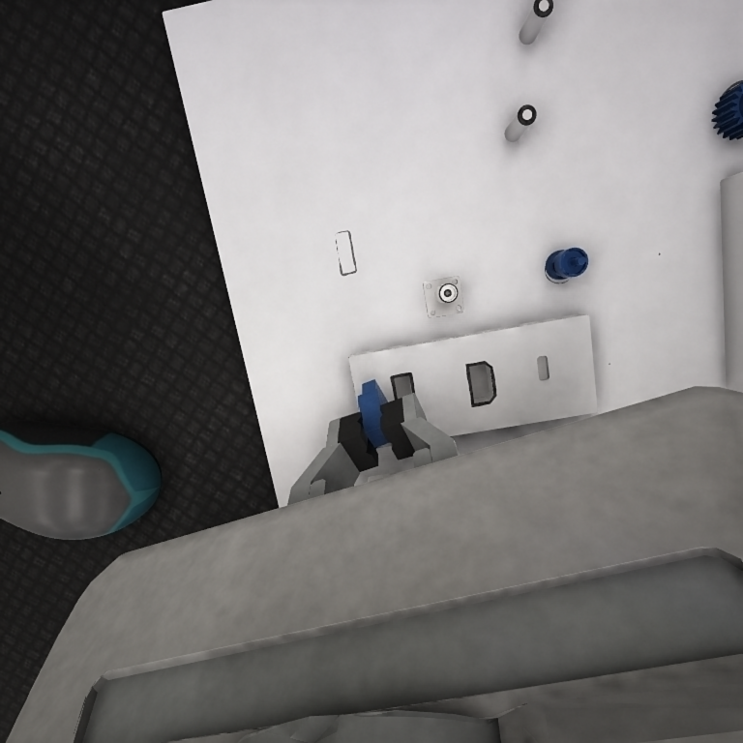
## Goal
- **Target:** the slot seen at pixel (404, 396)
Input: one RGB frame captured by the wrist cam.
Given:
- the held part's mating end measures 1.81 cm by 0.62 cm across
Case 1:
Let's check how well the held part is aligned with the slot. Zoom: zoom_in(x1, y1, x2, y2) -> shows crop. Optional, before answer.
zoom_in(310, 330, 440, 460)
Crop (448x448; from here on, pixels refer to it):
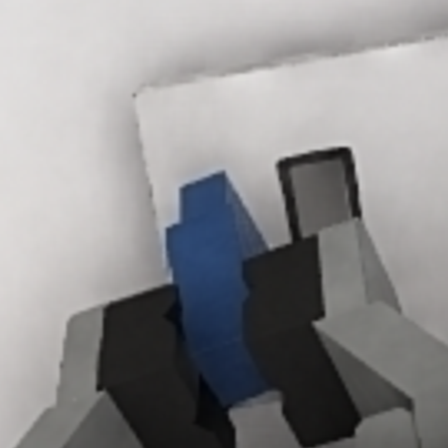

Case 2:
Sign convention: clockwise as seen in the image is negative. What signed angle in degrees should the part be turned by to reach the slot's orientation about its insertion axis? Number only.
-14.9

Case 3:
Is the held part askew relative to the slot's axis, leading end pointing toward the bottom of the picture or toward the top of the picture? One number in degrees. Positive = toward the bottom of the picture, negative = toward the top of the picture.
-26.6

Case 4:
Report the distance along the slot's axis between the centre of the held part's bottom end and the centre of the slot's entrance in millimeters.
Hard to tell from nearly end-on: roughly 1 to 21 mm. A side view would settle it.
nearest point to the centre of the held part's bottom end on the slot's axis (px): [333, 252]

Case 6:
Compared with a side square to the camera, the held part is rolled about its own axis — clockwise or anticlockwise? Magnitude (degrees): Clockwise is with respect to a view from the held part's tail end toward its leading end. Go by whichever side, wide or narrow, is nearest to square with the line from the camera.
anticlockwise, 21.5°
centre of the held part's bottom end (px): [231, 227]
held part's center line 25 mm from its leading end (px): [239, 368]
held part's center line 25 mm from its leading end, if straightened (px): [228, 280]

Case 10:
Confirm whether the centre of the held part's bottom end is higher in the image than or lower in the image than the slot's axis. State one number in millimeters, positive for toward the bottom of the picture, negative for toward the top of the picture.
-3

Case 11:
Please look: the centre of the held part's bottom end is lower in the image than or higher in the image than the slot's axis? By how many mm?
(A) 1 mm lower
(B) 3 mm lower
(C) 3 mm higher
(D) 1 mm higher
C

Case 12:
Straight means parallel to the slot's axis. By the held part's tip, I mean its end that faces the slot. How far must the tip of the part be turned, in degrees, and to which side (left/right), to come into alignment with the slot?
2.9 degrees, right
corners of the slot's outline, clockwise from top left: [289, 166], [343, 157], [364, 290], [311, 299]
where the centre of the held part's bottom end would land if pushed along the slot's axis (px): [231, 206]
